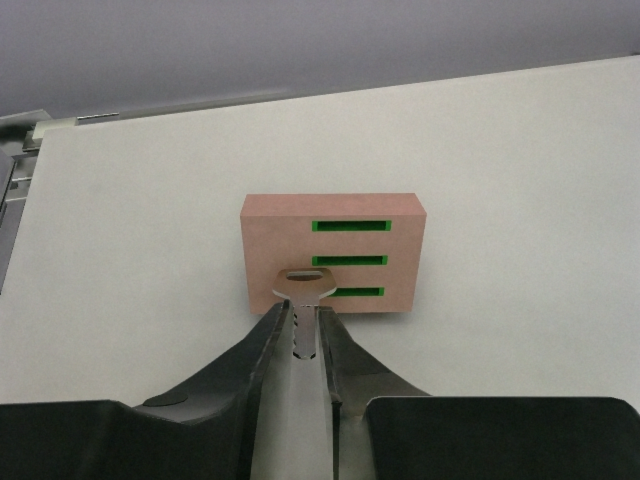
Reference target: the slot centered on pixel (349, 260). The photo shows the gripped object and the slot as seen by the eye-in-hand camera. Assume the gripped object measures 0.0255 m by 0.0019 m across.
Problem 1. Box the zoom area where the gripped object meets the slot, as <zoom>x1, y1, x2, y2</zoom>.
<zoom>210, 200, 440, 430</zoom>
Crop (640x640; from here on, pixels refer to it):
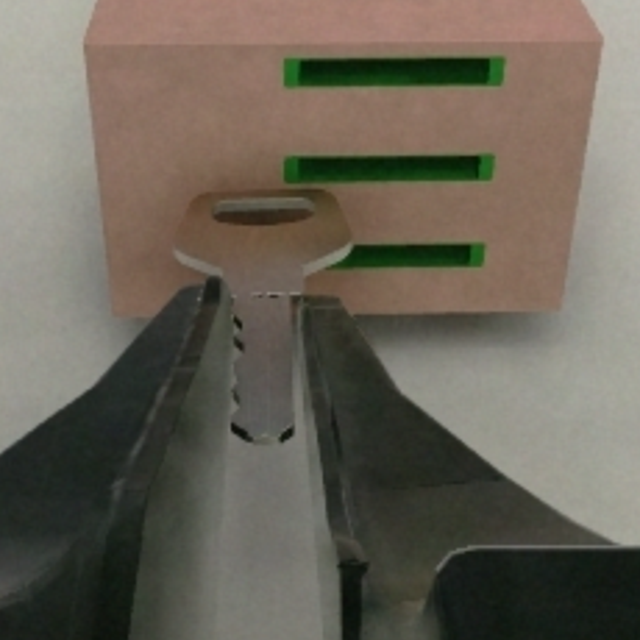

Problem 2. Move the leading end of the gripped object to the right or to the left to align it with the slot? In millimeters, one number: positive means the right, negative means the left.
19.4

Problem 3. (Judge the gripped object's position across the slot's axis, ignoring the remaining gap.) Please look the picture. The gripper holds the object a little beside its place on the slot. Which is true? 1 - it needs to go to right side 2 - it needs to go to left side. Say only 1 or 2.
1

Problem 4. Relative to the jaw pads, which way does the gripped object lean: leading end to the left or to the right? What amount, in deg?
0 degrees

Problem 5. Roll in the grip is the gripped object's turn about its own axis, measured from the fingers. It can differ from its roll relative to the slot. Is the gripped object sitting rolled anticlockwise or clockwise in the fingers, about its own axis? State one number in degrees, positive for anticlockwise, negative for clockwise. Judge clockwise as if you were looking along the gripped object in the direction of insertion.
-1

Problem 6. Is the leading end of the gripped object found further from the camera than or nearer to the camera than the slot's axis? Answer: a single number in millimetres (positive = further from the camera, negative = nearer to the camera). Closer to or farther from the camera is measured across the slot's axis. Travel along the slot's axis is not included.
0.9

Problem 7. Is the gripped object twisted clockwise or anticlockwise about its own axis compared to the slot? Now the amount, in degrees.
Anticlockwise, 1 degree

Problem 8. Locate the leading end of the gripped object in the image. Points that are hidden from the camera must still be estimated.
(263, 194)

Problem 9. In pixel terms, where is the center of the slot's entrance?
(389, 168)

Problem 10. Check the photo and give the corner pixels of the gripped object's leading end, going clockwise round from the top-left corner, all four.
(194, 191), (331, 187), (331, 197), (195, 201)

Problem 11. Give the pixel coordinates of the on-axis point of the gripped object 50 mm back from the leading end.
(261, 439)

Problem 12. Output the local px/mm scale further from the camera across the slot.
5.4

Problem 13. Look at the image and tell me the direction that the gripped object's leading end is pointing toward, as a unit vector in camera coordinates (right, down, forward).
[-0.03, -0.48, 0.88]

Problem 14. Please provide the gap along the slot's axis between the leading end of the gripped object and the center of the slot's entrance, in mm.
2.9 mm

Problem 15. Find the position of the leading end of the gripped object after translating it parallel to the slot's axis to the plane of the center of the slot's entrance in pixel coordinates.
(263, 183)
